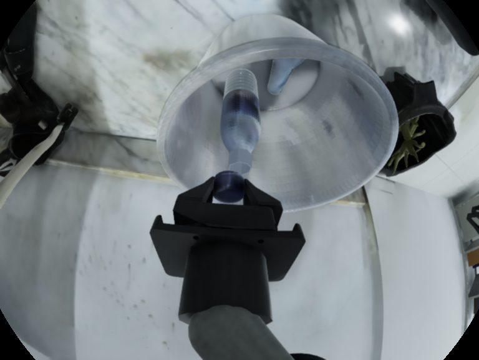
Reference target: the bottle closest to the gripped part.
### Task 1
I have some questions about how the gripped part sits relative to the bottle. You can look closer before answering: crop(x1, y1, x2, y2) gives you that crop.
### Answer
crop(180, 130, 280, 230)
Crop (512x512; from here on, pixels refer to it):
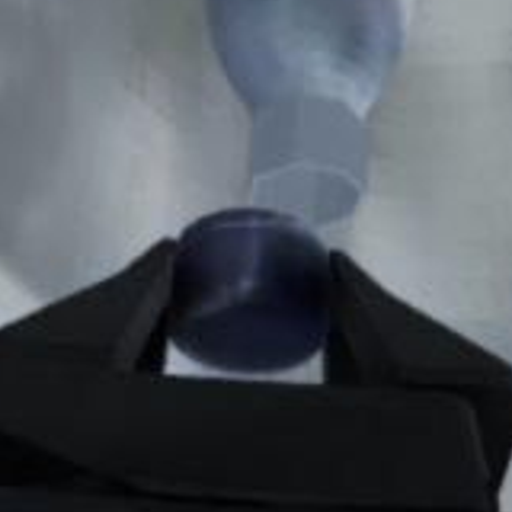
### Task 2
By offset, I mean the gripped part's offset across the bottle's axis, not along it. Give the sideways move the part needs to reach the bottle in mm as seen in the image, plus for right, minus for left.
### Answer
+12.3 mm
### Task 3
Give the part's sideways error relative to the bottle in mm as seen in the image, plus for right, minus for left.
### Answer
-12.3 mm
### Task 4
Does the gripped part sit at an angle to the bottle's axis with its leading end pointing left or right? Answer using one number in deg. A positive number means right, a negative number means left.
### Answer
0
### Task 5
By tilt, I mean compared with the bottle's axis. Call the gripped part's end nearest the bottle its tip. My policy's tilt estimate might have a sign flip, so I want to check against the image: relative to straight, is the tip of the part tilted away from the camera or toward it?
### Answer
The tip is tilted away from the camera.
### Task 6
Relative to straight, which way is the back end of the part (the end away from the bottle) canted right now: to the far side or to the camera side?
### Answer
Camera side
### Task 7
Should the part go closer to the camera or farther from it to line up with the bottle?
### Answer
Farther
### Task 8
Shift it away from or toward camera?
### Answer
Away
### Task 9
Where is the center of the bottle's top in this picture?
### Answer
(306, 198)
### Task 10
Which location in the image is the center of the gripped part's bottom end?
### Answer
(251, 249)
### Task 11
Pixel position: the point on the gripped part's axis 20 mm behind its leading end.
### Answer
(247, 326)
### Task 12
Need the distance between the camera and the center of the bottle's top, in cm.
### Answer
23.0 cm
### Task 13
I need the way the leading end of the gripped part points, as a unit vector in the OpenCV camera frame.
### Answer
[0.02, -0.81, 0.58]
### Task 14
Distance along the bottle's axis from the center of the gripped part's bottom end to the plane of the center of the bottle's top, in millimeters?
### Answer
19.4 mm
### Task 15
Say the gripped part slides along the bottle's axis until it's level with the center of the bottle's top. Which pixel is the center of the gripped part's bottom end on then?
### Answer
(254, 177)
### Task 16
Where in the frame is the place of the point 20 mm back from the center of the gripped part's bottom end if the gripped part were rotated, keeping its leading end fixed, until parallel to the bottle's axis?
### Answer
(248, 331)
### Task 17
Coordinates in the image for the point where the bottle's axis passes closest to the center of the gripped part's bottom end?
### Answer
(305, 268)
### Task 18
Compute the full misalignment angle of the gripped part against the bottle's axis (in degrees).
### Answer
6°
